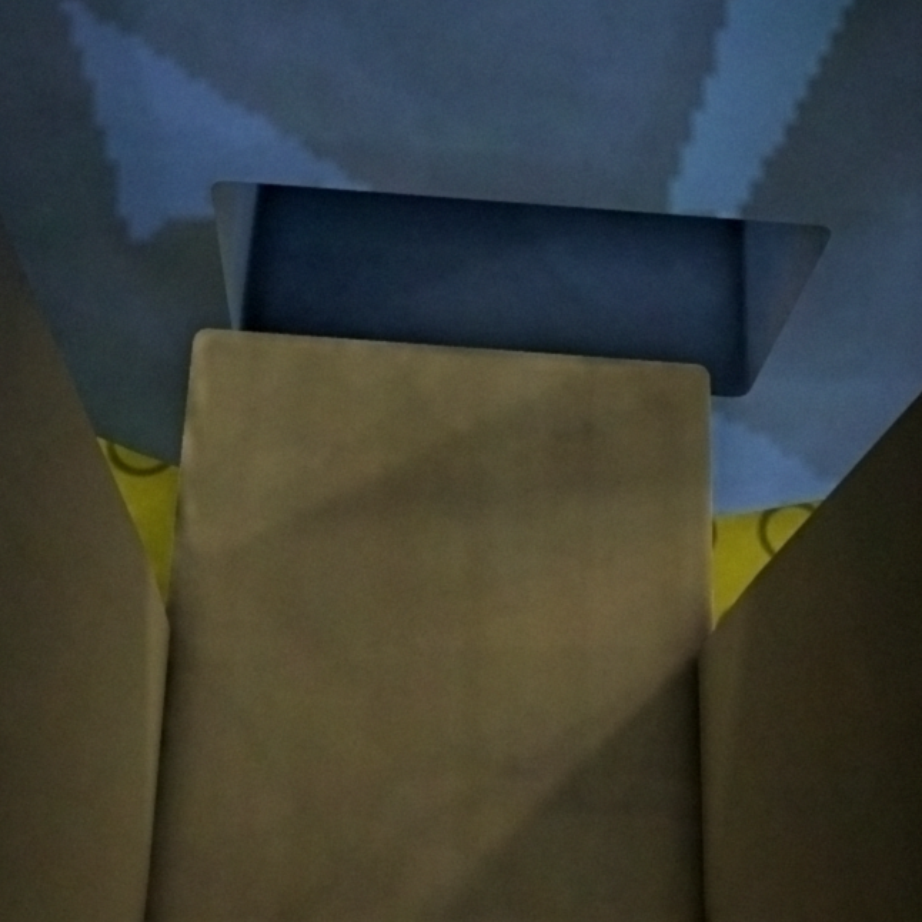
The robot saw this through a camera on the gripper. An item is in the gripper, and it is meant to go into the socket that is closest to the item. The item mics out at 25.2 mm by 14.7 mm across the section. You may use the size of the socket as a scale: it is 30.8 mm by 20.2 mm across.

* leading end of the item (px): (442, 392)
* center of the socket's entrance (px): (506, 300)
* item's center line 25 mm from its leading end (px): (419, 890)
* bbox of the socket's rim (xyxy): [209, 179, 836, 398]
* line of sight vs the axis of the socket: 62°
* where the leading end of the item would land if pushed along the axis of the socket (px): (448, 291)
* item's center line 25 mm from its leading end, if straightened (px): (410, 884)
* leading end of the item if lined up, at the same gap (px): (501, 400)

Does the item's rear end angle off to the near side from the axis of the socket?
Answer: no

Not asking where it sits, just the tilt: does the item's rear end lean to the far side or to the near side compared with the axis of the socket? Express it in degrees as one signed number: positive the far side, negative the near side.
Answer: 5

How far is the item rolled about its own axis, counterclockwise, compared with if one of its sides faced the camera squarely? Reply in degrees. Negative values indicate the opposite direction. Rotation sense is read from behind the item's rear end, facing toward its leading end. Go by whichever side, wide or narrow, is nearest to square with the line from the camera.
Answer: -4

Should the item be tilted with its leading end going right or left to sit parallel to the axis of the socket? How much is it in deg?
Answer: right, 1°

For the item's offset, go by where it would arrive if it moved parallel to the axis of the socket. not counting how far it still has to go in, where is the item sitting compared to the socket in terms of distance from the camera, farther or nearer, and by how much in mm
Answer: nearer, 0.6 mm

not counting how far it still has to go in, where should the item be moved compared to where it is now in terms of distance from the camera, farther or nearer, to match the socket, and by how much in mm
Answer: farther, 0.6 mm

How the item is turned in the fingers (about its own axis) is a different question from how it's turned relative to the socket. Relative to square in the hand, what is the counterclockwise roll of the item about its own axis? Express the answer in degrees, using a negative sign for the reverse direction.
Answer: -1

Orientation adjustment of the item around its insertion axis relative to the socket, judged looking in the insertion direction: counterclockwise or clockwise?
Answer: counterclockwise
